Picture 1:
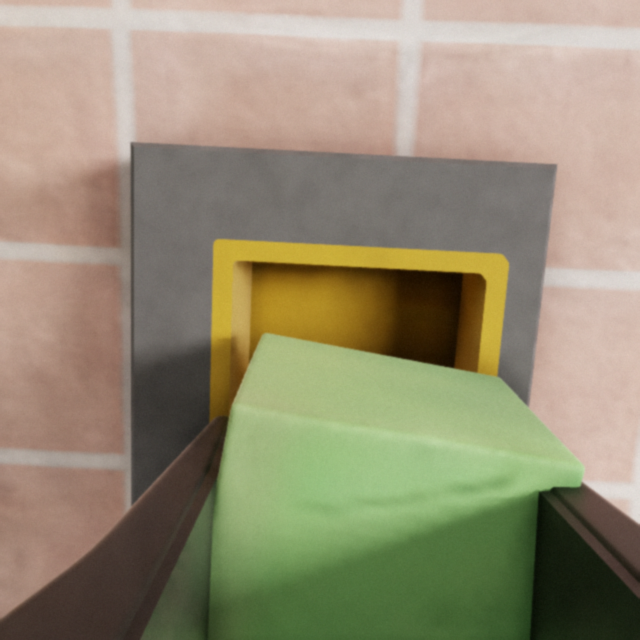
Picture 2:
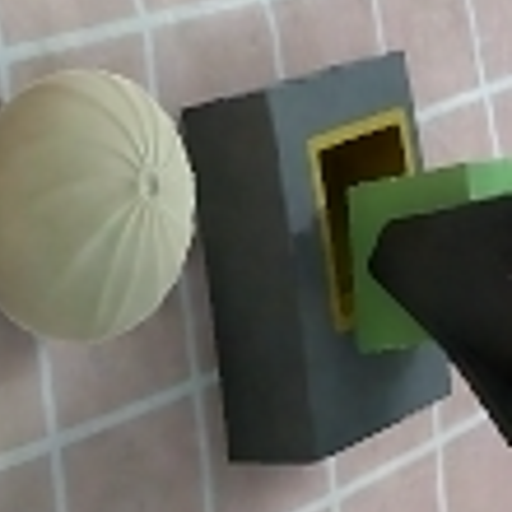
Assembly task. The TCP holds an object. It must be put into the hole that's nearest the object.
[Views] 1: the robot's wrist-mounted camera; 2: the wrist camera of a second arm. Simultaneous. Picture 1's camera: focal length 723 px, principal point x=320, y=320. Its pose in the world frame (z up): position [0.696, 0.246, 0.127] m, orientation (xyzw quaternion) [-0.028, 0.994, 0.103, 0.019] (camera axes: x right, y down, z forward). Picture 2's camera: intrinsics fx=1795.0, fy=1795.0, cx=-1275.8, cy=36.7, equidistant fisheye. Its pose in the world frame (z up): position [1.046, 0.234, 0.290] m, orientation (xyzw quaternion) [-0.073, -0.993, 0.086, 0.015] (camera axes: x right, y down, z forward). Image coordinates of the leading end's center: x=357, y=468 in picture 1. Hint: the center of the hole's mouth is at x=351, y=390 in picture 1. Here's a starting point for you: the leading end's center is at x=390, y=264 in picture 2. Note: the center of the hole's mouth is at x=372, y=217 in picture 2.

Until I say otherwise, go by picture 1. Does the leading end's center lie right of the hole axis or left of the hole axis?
right
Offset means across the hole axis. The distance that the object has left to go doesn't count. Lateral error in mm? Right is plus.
0.7 mm
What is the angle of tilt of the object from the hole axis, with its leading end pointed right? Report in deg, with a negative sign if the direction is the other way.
-3.2
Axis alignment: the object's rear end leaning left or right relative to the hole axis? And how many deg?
right, 3.2 degrees
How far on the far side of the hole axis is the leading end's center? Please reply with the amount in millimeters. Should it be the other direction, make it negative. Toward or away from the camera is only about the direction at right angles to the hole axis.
10.9
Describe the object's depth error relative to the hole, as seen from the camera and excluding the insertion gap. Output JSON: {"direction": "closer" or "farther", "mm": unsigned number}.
{"direction": "farther", "mm": 10.9}
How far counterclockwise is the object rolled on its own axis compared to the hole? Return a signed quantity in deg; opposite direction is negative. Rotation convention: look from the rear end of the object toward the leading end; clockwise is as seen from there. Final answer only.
-8.4
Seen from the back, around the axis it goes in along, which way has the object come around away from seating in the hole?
Clockwise
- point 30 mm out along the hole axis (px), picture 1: x=351, y=477
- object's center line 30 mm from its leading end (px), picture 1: x=375, y=586
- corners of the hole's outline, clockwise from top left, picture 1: x=232, y=259, x=487, y=273, x=463, y=514, x=226, y=498
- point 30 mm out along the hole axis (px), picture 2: x=474, y=202
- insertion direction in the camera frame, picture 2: [-0.02, 0.17, 0.98]
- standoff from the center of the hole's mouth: 2.3 mm
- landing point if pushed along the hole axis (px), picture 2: x=382, y=265
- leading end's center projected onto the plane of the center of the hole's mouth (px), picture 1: x=357, y=461
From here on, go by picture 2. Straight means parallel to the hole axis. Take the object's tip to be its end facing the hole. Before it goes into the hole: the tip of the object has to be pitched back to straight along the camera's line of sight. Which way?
Away from the lens
